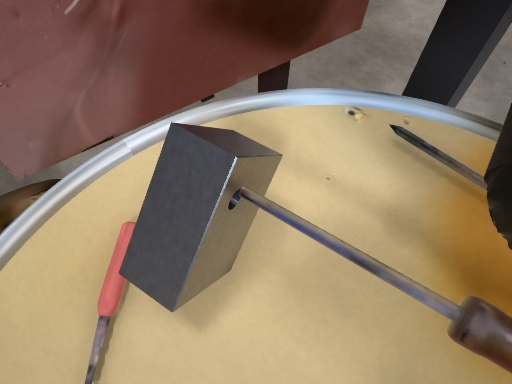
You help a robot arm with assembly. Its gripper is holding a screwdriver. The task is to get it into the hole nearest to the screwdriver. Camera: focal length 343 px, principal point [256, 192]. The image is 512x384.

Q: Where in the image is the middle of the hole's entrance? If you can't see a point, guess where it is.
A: [235, 199]

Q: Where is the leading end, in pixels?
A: [242, 190]

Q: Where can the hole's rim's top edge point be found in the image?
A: [241, 188]

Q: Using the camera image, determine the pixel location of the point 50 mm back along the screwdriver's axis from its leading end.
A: [377, 268]

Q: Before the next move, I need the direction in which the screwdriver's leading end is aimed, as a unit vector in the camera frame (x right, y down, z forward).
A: [-0.83, -0.47, 0.29]

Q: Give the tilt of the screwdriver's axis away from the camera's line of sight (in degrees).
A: 71°

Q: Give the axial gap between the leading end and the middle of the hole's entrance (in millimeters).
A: 1.7 mm

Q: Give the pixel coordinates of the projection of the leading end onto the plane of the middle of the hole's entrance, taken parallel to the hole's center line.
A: [238, 188]

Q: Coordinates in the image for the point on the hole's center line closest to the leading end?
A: [239, 201]

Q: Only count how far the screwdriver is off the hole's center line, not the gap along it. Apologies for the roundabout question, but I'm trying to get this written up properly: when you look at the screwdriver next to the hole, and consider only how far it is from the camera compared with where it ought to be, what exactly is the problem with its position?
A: It's too close to the camera

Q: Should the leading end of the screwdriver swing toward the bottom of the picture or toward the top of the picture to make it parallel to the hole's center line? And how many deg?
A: Down, 1°

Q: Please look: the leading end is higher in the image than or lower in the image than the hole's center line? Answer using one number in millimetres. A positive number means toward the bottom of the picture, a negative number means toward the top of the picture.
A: -3.7
